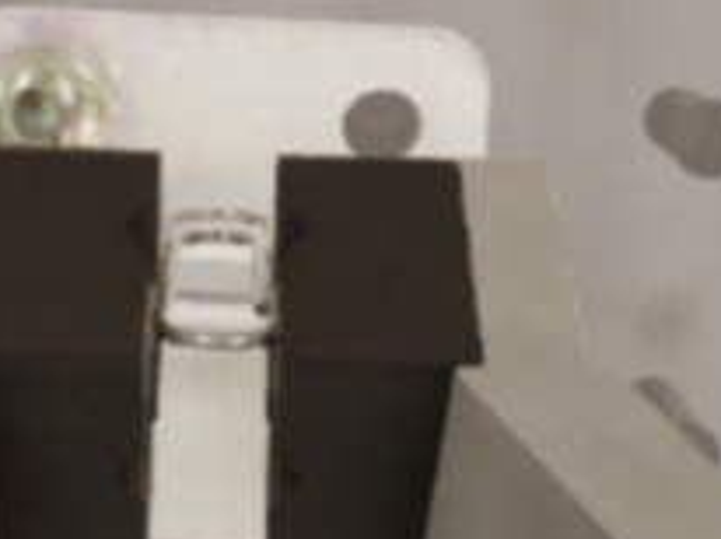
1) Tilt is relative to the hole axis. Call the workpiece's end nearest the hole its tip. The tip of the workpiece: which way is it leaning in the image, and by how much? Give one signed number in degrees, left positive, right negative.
5°

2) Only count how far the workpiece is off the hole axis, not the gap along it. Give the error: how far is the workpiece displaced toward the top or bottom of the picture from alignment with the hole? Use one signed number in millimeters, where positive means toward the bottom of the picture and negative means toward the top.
-7 mm

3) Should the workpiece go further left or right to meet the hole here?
left

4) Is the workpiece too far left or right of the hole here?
right
